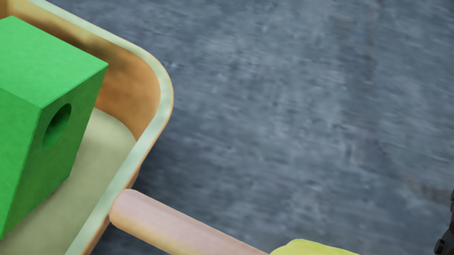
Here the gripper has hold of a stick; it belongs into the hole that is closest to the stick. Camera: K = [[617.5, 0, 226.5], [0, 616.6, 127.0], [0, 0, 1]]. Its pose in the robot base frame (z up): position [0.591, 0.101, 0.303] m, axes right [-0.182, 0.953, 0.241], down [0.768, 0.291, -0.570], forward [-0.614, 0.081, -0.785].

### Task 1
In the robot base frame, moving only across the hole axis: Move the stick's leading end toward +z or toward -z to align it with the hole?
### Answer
+z
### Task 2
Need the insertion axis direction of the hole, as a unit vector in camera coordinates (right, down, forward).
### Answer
[-0.89, -0.45, 0.05]
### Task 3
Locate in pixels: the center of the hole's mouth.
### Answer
(56, 127)
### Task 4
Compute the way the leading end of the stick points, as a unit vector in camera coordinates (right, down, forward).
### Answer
[-0.91, -0.41, 0.10]
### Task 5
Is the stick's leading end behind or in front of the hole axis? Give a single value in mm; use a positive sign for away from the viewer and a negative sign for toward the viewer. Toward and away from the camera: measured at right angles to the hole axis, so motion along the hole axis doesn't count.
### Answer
-4.8
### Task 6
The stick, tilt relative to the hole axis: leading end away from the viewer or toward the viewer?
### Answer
away
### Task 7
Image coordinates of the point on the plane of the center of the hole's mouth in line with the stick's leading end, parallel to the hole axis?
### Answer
(33, 161)
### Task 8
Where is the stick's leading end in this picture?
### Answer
(114, 203)
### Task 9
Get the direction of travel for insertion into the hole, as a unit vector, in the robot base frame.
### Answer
[-0.21, -0.98, 0.00]
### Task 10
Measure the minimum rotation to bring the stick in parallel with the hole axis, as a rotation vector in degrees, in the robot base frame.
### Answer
[-4, 1, 0]
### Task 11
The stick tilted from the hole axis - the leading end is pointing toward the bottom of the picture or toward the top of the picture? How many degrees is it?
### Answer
2° down
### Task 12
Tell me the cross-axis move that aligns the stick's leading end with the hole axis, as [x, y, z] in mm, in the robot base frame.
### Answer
[-15.6, 3.4, 3.4]
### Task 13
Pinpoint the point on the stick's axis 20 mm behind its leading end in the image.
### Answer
(163, 226)
